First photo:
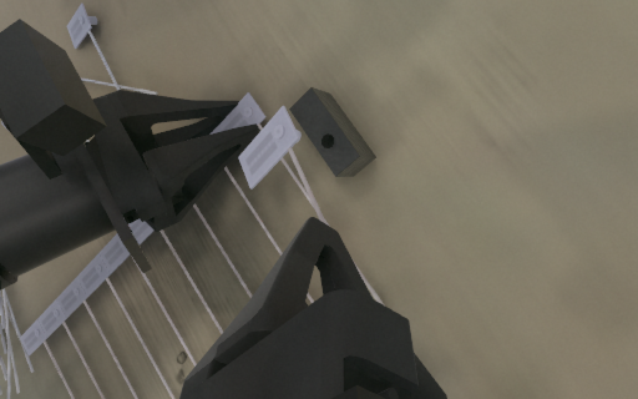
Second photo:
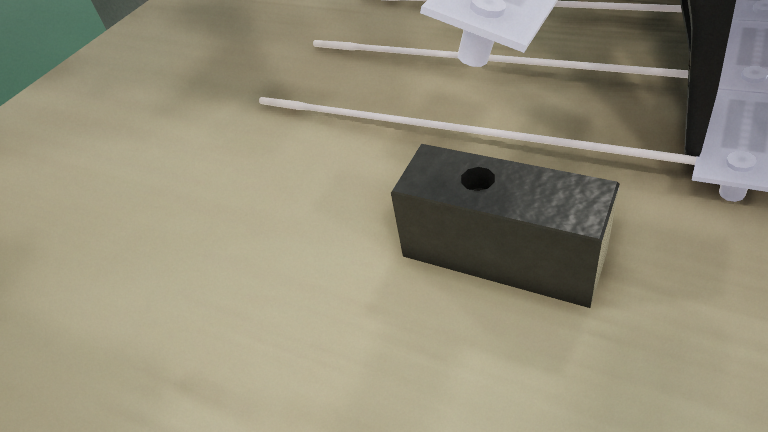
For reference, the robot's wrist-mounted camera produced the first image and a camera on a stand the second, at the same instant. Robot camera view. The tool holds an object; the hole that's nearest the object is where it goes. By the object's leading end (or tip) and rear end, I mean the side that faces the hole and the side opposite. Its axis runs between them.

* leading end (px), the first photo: (296, 136)
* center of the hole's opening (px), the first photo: (327, 141)
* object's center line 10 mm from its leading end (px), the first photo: (281, 132)
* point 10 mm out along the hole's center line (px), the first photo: (319, 140)
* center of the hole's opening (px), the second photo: (477, 178)
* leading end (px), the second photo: (472, 57)
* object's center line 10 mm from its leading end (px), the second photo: (485, 11)
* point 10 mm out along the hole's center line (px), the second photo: (476, 146)
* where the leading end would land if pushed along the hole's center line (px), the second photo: (477, 179)
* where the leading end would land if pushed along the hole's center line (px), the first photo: (328, 140)

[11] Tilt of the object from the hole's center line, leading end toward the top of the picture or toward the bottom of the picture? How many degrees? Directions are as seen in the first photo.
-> down, 6°

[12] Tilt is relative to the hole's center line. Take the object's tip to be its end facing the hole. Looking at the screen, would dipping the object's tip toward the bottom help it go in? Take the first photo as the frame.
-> No

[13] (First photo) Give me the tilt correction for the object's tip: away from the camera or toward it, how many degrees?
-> Away from the camera, 16°
